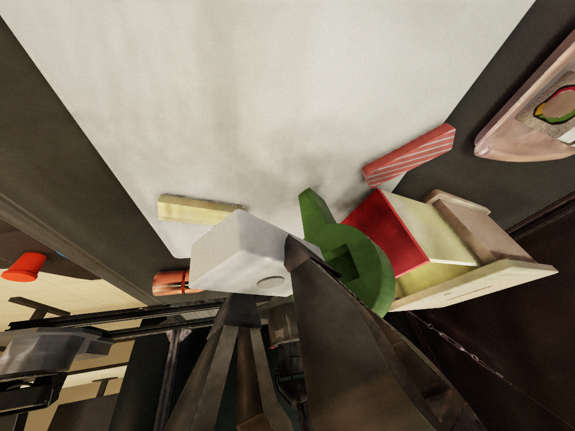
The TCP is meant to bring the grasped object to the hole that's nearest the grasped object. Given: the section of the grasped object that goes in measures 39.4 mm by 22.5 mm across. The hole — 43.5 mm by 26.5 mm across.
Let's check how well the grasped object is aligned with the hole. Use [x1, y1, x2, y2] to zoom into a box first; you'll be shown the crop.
[170, 150, 400, 380]
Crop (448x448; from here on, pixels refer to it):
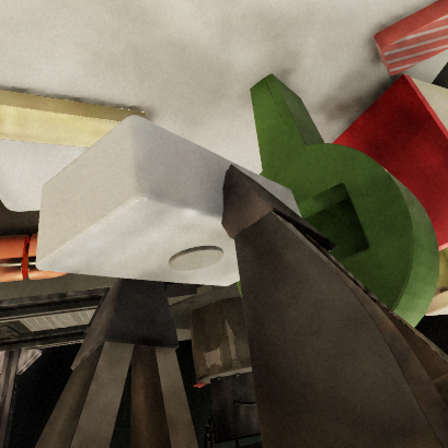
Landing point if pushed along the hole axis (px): [281, 245]

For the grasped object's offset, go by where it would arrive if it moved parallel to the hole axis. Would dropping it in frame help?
No

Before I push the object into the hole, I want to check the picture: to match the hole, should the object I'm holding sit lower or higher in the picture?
higher
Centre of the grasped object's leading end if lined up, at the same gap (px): [285, 226]
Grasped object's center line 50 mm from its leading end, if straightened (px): [156, 204]
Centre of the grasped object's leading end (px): [259, 238]

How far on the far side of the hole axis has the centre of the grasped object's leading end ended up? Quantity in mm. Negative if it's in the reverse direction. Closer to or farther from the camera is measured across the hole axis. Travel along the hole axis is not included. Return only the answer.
9.7

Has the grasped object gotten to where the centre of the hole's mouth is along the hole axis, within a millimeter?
No
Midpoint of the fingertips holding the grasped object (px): [181, 216]

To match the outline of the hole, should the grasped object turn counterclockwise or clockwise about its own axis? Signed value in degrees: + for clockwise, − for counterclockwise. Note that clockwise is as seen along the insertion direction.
3
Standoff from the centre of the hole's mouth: 14.8 mm
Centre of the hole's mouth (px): [306, 235]

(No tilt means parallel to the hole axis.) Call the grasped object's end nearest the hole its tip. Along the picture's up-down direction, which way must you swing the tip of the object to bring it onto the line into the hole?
Downward
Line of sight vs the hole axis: 32°
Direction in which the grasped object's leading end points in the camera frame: [0.60, 0.36, 0.72]

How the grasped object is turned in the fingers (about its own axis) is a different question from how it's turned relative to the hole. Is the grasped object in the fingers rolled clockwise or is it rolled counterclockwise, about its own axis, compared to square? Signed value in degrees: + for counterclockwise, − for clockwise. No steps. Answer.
-10

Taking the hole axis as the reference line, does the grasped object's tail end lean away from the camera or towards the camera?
Towards

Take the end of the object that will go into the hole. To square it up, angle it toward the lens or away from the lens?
Toward the lens
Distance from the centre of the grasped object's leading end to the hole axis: 12.0 mm
